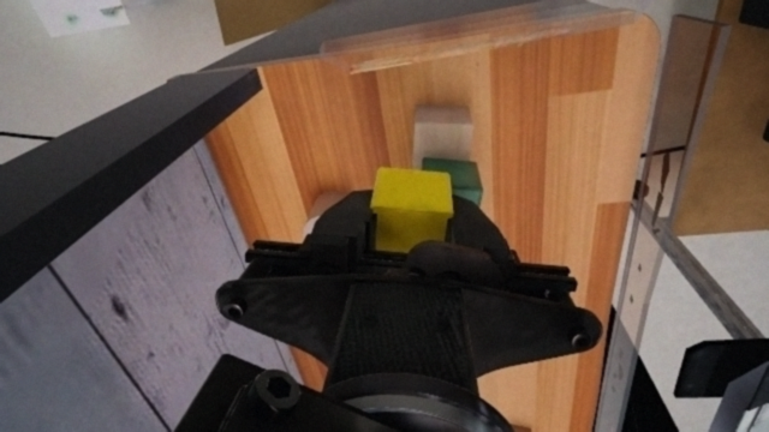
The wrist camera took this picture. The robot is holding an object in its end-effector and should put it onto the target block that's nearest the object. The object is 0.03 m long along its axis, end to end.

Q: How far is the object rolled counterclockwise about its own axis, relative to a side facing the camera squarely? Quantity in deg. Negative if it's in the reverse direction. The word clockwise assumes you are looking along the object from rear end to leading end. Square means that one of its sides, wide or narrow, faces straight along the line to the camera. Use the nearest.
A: -2
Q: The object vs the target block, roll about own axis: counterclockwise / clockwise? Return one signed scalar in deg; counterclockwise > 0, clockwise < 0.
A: 0
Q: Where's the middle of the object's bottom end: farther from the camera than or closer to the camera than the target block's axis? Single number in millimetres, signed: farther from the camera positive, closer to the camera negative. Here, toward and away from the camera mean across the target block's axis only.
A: -16.9
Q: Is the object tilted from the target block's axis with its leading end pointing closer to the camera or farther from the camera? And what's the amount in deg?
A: 1° closer
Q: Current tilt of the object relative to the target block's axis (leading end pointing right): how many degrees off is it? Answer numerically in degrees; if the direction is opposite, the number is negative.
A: 0
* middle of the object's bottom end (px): x=411, y=198
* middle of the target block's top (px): x=448, y=213
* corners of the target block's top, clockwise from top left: x=421, y=183, x=484, y=189, x=473, y=240, x=415, y=235
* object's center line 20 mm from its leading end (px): x=409, y=225
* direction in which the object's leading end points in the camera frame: [0.08, -0.55, 0.83]
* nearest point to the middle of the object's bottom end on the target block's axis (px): x=449, y=231
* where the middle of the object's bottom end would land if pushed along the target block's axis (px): x=412, y=181
